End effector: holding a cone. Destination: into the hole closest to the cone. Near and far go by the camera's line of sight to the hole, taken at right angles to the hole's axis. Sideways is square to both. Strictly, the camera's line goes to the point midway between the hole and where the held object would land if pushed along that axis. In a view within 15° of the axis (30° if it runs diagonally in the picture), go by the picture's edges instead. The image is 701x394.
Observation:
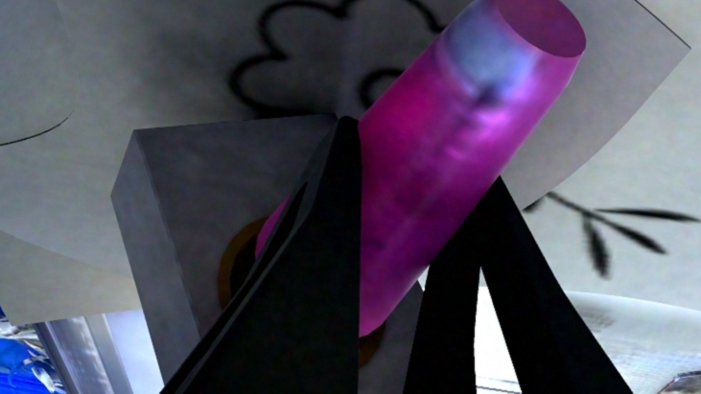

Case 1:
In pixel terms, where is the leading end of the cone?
[328, 266]

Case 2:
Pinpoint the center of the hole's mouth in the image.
[305, 292]

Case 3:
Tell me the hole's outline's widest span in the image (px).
158

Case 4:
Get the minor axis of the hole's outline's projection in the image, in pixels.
132

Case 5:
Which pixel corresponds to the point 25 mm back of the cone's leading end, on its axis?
[374, 212]

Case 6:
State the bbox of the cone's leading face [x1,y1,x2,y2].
[254, 200, 396, 340]

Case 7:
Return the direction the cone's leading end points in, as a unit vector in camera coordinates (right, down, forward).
[-0.40, 0.61, 0.69]

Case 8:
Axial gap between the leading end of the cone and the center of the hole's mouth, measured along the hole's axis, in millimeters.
10.1 mm

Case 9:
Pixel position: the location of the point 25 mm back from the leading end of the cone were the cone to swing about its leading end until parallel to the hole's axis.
[374, 211]

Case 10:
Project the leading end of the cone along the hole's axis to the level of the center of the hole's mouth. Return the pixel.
[312, 285]

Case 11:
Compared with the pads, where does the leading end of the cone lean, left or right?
Right

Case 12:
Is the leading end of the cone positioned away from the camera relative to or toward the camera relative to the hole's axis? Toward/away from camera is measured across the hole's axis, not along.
Away
